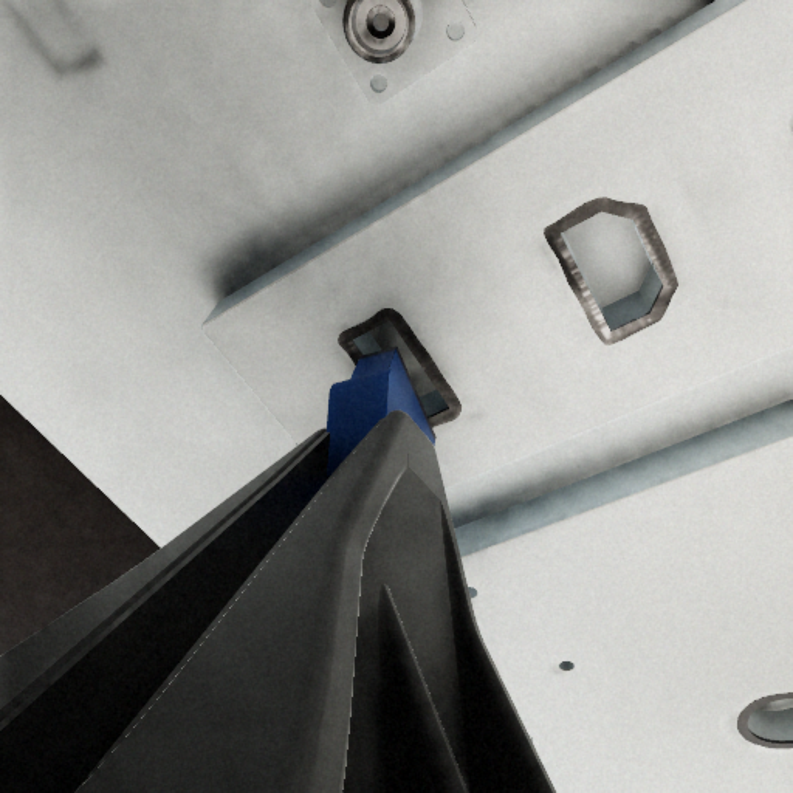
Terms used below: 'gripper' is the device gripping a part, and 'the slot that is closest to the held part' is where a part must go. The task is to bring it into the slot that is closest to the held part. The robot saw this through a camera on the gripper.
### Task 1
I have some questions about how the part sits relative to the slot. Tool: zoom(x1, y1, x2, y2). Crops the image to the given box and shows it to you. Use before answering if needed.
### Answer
zoom(310, 300, 540, 530)
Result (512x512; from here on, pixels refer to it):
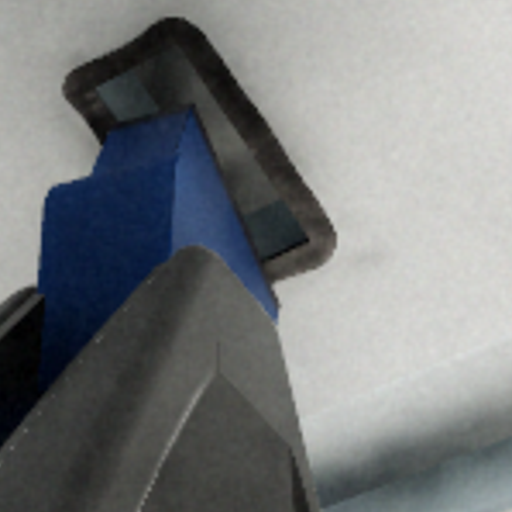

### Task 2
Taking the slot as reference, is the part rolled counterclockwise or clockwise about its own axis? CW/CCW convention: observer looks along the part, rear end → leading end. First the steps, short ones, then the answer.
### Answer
Across its leading end, its midline runs from [158, 227] to [239, 207]
Matched to the slot, that would run from [162, 234] to [235, 201]
So it's rolled about 10° clockwise
Answer: clockwise

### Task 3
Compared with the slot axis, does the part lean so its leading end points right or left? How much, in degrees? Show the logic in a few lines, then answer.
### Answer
Leading end at [198, 217]
10 mm back along its center line: [173, 295]
If it were straight, that would be at [185, 297]
The difference has a component of 11.4 px left
At about 14.59 px/mm, that's 11.4 / 14.59 = 0.8 mm
Its rear end leans asin(0.8 / 10) = 5° that way, so its leading end points right
Answer: right, 5 degrees

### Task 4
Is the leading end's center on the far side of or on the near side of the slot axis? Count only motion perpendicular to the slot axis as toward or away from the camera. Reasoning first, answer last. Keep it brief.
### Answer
Leading end at [198, 217], slot at [204, 166]
Gap along the axis ≈ 3.0 mm
Pushed straight in, it lands at [202, 196]
Its miss has a component of 29.4 px to the far side
Scale that way ≈ 11.35 px/mm
Offset = 29.4 / 11.35 = 2.6 mm
Answer: far side
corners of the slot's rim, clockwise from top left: [90, 89], [178, 42], [312, 240], [227, 279]
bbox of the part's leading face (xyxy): [111, 101, 281, 324]
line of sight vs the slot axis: 31 degrees
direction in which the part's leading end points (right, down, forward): [0.17, -0.53, 0.83]
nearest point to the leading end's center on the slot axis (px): [200, 188]
